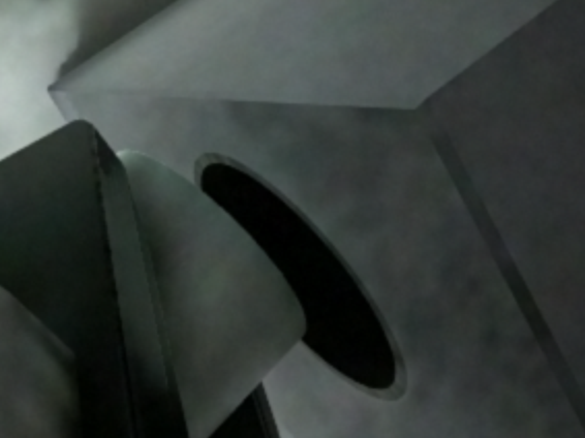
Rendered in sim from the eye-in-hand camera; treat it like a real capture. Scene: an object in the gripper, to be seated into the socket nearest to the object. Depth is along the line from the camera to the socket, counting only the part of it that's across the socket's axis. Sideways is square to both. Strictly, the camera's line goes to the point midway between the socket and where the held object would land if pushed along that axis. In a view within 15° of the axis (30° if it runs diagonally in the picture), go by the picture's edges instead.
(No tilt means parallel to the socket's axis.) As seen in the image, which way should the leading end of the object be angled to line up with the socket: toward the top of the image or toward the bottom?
bottom
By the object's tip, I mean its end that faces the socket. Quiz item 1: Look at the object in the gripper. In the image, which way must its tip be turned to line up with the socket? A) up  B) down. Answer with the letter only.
B
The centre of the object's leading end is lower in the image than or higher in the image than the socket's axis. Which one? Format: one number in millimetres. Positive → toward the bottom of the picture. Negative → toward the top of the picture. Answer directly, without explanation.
-6.6
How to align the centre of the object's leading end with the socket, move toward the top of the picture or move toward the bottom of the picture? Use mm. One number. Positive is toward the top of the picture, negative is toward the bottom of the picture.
-6.6
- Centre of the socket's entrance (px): x=288, y=274
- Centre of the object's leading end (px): x=205, y=242
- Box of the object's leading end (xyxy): [116, 149, 307, 336]
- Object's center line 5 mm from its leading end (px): x=167, y=281
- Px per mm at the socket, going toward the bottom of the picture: 11.6
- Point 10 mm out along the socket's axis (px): x=202, y=341
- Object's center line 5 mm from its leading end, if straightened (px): x=162, y=275
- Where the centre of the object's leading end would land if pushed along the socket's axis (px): x=242, y=215
